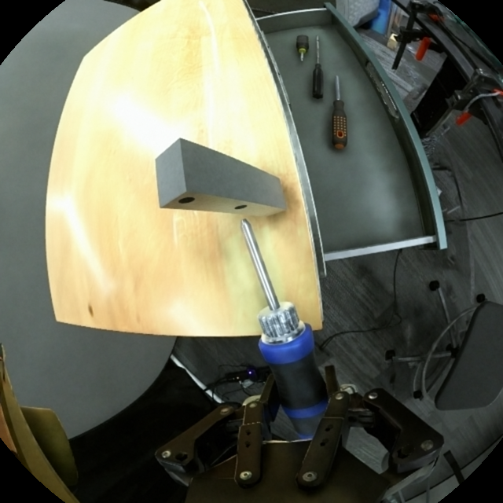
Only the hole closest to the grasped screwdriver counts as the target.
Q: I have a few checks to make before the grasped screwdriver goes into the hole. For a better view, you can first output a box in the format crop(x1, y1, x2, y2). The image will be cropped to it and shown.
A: crop(220, 190, 320, 290)
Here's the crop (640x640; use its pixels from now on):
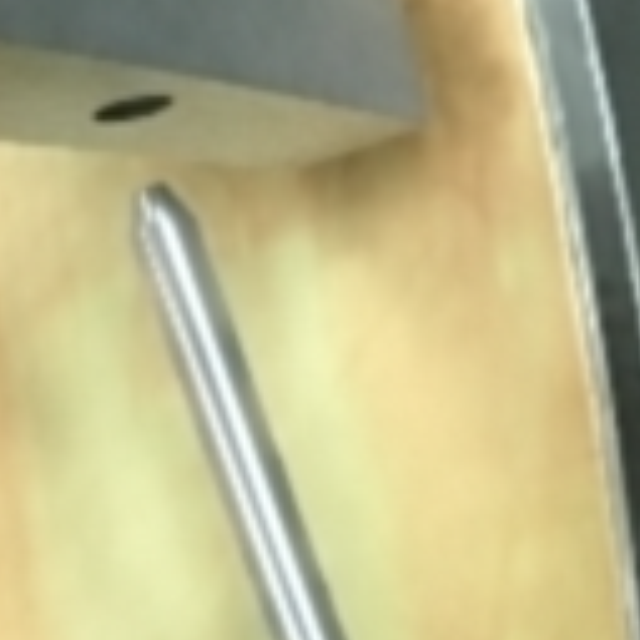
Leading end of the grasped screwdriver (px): (148, 188)
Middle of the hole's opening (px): (133, 108)
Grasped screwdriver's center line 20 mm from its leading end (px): (219, 393)
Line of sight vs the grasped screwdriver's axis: 84°
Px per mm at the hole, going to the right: 11.0
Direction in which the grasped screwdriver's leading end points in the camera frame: [-0.33, -0.94, -0.04]
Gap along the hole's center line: 0.0071 m
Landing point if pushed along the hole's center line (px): (132, 115)

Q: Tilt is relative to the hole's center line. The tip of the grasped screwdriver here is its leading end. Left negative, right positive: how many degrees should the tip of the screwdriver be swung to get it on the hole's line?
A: 7°

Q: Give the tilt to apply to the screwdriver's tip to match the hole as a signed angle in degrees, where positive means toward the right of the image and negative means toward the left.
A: +7°

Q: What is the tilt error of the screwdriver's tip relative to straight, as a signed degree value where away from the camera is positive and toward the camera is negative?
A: -5°

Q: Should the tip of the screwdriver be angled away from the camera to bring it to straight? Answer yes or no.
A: yes

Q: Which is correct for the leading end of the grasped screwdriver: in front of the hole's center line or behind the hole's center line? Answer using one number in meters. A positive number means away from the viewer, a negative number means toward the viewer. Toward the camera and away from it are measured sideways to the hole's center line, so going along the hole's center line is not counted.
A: +0.0025
